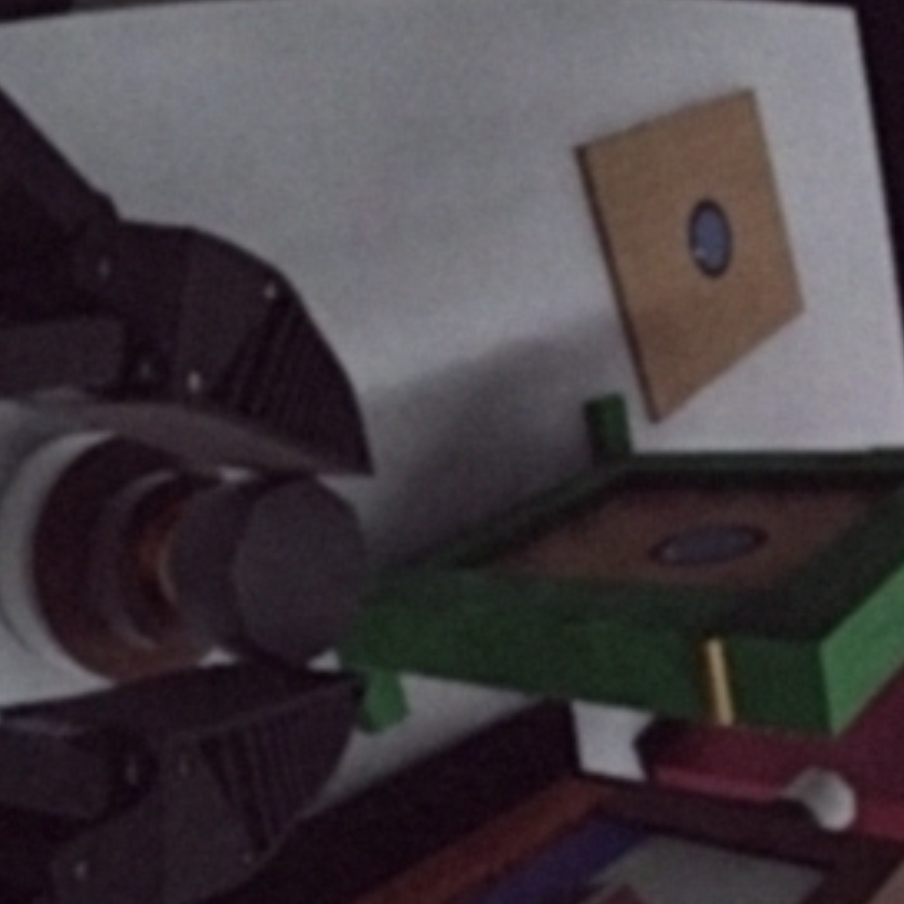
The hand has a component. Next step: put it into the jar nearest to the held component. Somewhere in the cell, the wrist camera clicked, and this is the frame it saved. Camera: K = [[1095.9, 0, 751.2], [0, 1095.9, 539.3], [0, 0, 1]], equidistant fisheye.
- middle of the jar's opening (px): (192, 563)
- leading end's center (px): (200, 565)
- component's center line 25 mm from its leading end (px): (289, 570)
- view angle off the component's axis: 37.6°
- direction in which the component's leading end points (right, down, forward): [-0.92, -0.02, 0.40]
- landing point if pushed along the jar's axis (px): (177, 563)
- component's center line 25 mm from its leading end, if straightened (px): (275, 573)

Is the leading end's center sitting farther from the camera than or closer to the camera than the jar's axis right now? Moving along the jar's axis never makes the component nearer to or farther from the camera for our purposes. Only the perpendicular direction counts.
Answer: closer

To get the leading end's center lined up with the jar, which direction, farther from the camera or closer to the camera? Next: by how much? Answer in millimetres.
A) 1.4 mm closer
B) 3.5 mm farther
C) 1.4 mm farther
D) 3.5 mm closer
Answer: B

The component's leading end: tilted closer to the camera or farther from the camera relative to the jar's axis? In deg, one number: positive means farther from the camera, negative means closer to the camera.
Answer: -6.8
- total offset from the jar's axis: 3.5 mm
